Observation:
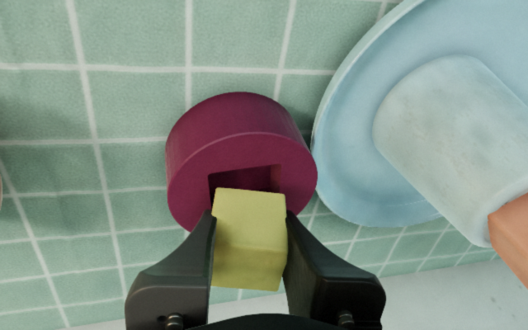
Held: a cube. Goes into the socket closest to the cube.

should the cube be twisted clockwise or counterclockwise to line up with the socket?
counterclockwise
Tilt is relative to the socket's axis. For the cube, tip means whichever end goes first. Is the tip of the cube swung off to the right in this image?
Yes.
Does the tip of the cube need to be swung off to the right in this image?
No.
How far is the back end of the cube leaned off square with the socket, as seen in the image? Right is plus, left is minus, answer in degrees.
-14°
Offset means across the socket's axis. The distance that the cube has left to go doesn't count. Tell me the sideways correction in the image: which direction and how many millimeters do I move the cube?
Right, 1.6 mm
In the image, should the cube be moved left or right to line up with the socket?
Right
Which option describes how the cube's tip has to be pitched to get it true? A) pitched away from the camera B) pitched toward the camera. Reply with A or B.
B
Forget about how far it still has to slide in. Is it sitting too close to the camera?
No
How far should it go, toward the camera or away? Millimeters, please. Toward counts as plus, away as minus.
+6.9 mm
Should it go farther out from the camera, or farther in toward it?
Farther in toward the camera, 6.9 mm.
